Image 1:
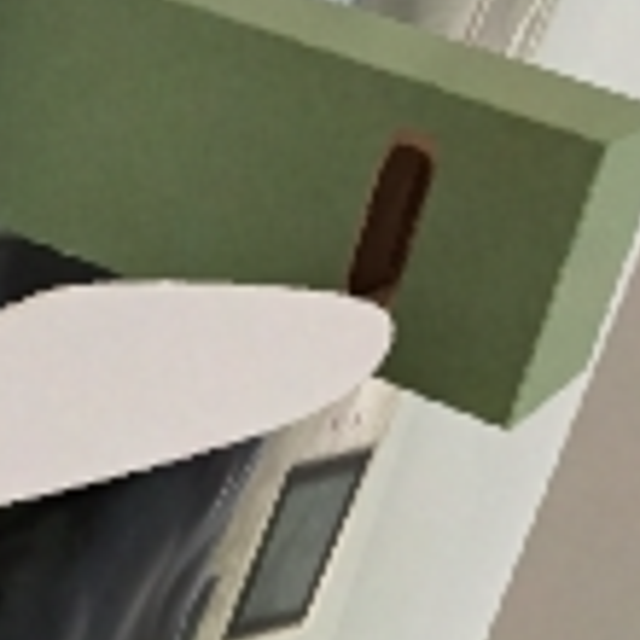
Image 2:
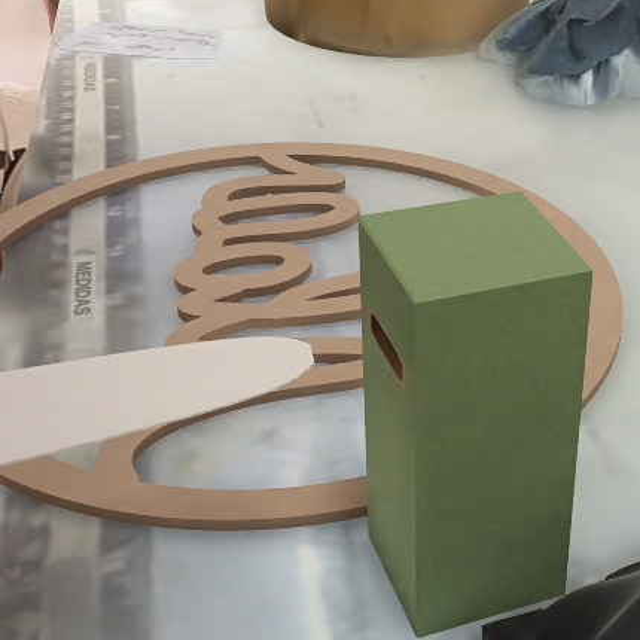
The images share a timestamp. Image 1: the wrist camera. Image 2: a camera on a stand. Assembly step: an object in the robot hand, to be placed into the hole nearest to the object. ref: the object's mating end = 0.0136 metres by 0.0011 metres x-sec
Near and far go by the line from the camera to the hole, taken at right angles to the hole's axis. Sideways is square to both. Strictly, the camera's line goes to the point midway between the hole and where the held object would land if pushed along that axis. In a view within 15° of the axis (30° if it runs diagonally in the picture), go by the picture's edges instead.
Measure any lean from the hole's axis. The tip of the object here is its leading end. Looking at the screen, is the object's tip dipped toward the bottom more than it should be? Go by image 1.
Yes
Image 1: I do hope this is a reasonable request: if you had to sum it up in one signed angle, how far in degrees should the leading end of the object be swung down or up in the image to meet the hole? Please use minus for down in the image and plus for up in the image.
+9°
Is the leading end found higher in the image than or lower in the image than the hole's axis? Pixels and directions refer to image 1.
Lower
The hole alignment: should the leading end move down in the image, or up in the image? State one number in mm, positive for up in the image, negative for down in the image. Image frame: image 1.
10.7
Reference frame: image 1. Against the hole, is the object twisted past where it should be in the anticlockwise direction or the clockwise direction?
clockwise
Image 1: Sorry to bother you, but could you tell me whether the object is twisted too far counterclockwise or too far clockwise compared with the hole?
Clockwise
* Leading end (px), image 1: (378, 354)
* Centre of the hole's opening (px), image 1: (388, 228)
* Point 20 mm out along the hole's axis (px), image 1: (315, 259)
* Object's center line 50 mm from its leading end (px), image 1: (114, 389)
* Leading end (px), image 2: (312, 353)
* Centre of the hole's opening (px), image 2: (386, 346)
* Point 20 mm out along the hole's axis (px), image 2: (273, 369)
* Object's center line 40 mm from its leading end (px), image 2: (56, 407)
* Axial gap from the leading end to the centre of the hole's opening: 15.1 mm
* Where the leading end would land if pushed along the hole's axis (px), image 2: (400, 336)
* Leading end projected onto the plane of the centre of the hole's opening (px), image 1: (429, 325)
